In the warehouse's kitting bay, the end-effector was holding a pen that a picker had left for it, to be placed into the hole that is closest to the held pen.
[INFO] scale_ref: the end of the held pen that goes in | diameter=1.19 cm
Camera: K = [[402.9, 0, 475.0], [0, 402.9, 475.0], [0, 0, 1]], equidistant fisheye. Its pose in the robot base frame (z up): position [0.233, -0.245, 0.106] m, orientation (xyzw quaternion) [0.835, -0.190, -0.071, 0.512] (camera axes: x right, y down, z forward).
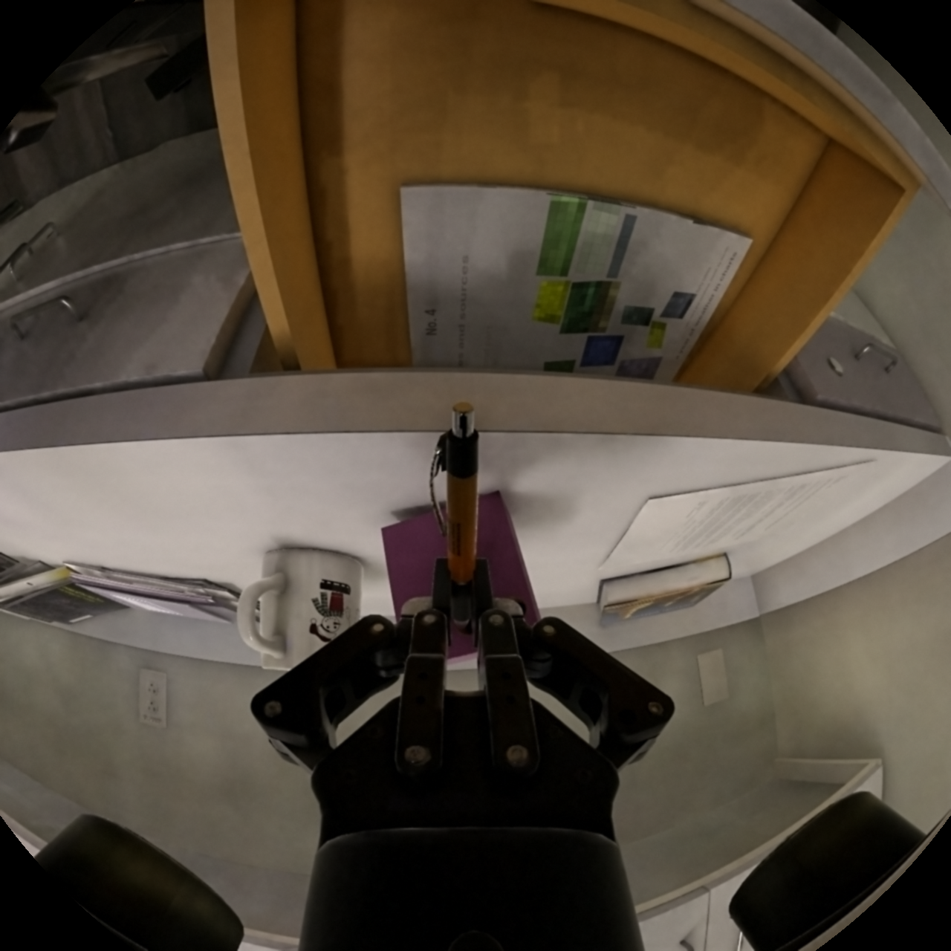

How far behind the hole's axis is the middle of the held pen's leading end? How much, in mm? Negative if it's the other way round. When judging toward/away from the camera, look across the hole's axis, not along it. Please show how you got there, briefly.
Leading end at x=461, y=626, hole at x=467, y=622
Gap along the axis ≈ 4.1 mm
Pushed straight in, it lands at x=463, y=627
Its miss has a component of 2.0 px away from the viewer
Scale that way ≈ 1.72 px/mm
Offset = 2.0 / 1.72 = 1.2 mm
=> +1.2

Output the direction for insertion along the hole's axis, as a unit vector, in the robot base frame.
[-0.17, -0.99, 0.00]

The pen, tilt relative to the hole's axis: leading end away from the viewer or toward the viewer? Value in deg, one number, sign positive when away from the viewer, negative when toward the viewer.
+6

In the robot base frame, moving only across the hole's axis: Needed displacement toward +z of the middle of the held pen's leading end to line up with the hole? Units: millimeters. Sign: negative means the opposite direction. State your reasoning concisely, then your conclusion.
Move toward the bottom of the picture ≈ -3.5 mm, along [-0.42, 0.07, 0.90]
Move away from the viewer ≈ -1.2 mm, along [-0.89, 0.15, -0.43]
z: -3.5 × 0.9 + -1.2 × -0.43 = -2.6 mm
=> -2.6

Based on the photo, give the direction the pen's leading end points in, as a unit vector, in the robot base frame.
[-0.42, -0.84, 0.35]

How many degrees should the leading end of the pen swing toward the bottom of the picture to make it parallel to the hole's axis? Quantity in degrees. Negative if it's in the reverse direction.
-25

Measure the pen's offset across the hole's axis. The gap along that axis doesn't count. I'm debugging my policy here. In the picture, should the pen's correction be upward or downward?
Upward

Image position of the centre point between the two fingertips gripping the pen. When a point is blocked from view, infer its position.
x=461, y=574

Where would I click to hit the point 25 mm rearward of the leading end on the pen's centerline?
x=461, y=604

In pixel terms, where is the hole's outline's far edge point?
x=456, y=618

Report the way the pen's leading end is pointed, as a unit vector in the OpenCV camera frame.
[-0.03, 0.75, 0.66]

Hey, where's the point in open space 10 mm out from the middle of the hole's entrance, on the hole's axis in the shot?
x=462, y=620
